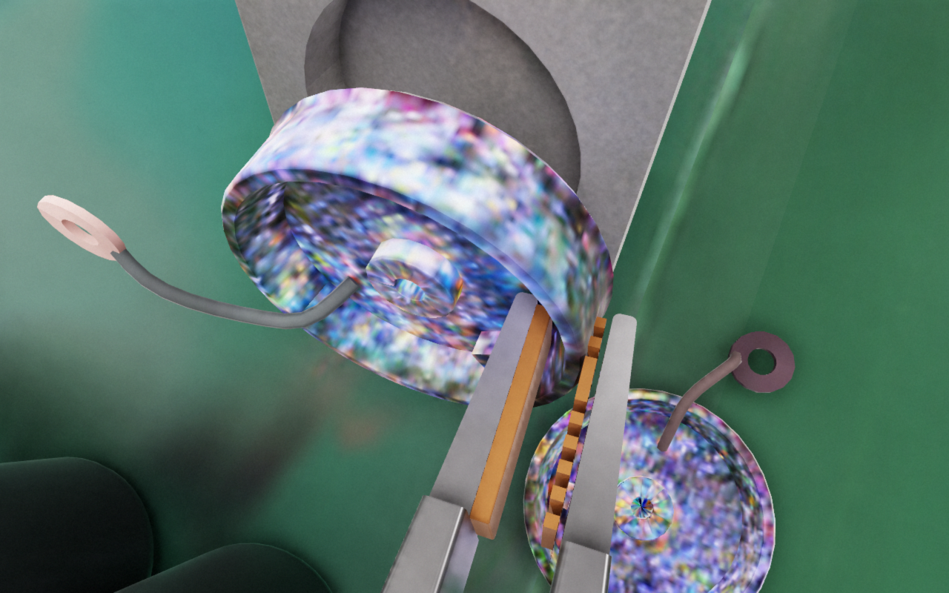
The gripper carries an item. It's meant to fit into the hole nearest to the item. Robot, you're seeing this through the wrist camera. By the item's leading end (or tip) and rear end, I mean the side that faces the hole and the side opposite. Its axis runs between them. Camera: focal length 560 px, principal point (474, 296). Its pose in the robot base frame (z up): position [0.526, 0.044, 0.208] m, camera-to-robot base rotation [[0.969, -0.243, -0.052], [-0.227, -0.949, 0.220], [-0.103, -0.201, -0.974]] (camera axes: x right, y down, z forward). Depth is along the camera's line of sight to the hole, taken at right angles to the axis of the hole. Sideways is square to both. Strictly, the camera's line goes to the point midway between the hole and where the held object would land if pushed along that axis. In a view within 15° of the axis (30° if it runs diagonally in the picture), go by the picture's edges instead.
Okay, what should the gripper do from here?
Tilt the item's rear end 4.9° left, pivoting on its leading end. Move the item 13.7 mm left and 16.4 mm to the far side. Then push it straight in.

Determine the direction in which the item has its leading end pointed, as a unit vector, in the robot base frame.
[0.52, 0.77, -0.37]

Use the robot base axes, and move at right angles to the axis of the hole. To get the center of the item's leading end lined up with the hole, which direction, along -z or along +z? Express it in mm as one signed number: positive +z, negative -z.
-8.6

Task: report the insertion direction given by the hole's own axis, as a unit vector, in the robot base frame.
[0.56, 0.71, -0.42]

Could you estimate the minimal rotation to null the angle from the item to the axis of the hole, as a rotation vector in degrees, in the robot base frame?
[-4, 1, -4]

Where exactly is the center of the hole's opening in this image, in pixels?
(434, 141)

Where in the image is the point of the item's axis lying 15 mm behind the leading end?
(406, 294)

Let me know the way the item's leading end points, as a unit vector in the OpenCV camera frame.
[0.36, -0.78, 0.50]

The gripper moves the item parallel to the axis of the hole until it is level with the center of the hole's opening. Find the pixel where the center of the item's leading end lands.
(505, 137)

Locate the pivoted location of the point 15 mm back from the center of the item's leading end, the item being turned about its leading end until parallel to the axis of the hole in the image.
(401, 289)
